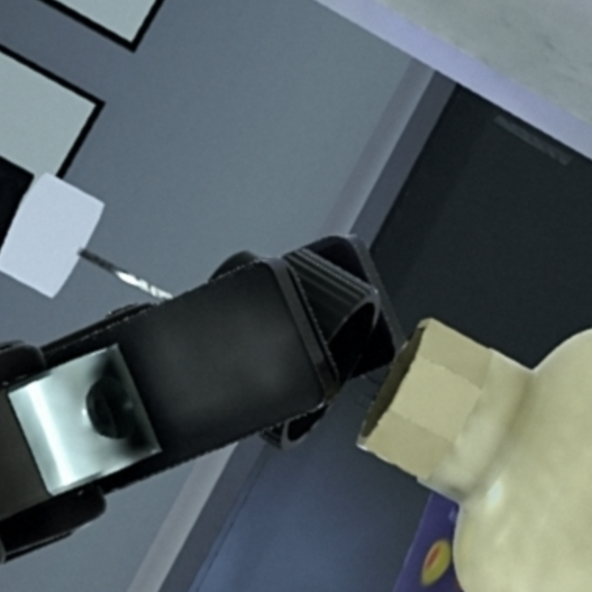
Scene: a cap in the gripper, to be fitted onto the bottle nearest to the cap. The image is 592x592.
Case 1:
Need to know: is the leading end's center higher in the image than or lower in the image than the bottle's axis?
lower
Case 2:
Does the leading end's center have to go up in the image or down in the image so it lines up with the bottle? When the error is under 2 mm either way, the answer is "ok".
up
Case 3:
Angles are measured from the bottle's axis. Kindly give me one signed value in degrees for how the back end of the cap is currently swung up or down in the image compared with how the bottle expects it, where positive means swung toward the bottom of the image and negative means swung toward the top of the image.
-2°
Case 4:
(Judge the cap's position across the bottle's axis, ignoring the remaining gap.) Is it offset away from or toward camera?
Away
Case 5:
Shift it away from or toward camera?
Toward
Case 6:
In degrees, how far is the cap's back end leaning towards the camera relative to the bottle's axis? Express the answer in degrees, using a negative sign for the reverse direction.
-18
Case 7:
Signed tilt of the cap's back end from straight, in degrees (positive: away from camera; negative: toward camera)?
+18°
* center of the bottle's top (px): [392, 382]
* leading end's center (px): [332, 372]
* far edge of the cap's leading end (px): [348, 381]
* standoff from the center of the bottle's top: 8 mm
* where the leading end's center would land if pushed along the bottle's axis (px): [379, 397]
